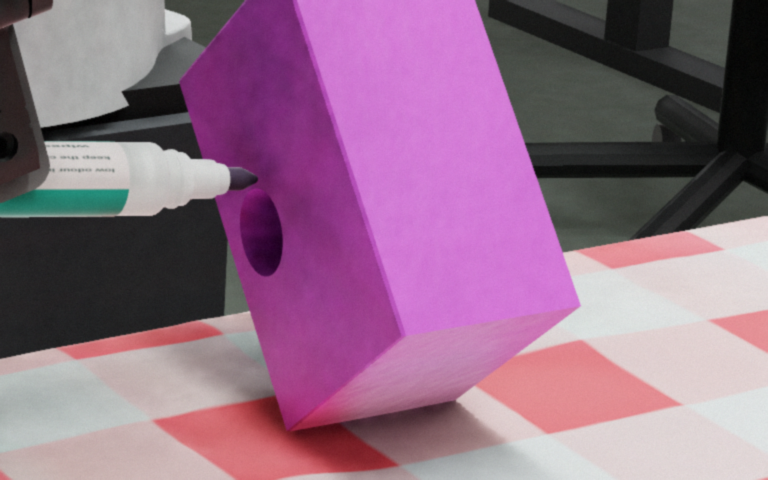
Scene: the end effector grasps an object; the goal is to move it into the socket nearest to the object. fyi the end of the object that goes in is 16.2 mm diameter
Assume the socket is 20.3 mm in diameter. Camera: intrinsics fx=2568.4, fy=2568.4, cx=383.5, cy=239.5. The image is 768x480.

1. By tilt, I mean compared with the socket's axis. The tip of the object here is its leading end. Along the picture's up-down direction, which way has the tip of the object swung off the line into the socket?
Downward
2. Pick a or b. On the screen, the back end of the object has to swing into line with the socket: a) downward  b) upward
a
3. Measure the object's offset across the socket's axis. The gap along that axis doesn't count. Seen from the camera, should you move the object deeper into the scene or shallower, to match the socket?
Deeper
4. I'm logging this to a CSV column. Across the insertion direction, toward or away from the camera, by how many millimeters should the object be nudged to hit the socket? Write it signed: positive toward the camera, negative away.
-4.4
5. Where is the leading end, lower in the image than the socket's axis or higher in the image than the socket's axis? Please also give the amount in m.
Higher, 0.0122 m
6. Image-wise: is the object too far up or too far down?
Too far up
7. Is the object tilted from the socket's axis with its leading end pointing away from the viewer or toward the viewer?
Away
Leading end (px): (256, 179)
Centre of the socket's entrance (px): (261, 232)
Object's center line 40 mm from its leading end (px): (96, 179)
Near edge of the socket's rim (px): (281, 230)
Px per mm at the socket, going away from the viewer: 2.0
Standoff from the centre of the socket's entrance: 0.0015 m
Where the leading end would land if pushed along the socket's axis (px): (262, 178)
